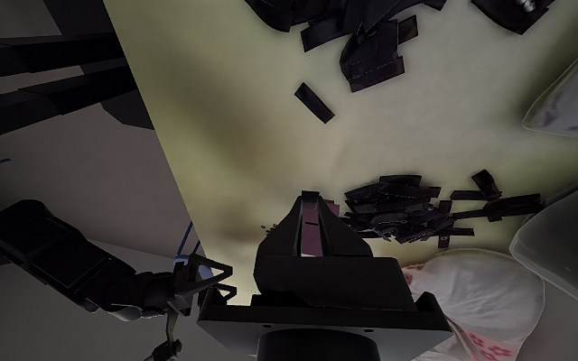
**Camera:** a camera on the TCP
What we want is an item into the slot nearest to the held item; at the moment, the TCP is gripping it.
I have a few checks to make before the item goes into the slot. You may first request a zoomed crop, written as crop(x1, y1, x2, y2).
crop(250, 170, 350, 270)
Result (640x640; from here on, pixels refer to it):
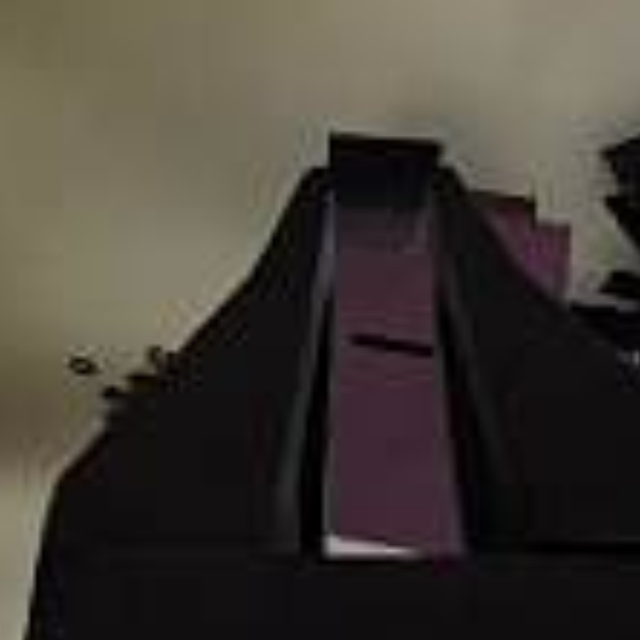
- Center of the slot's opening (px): [395, 346]
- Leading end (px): [365, 248]
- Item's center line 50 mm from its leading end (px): [382, 160]
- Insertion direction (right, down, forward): [0.05, 0.36, 0.93]
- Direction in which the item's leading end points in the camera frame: [0.05, 0.38, 0.92]

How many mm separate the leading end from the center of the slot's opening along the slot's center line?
Hard to tell when looking along the axis: roughly 3 to 27 mm. A side view would settle it.
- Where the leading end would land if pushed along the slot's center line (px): [360, 275]
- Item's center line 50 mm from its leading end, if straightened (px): [380, 167]
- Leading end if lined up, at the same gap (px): [404, 326]

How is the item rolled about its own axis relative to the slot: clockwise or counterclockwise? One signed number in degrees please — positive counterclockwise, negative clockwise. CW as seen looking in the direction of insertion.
4

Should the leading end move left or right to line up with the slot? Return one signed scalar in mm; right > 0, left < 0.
6.1

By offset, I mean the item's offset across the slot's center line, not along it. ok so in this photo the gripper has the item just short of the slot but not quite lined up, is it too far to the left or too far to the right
too far to the left

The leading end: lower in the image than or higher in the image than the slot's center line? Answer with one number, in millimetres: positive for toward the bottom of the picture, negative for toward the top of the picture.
-13.3

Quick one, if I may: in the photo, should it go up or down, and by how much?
Down, 13.3 mm
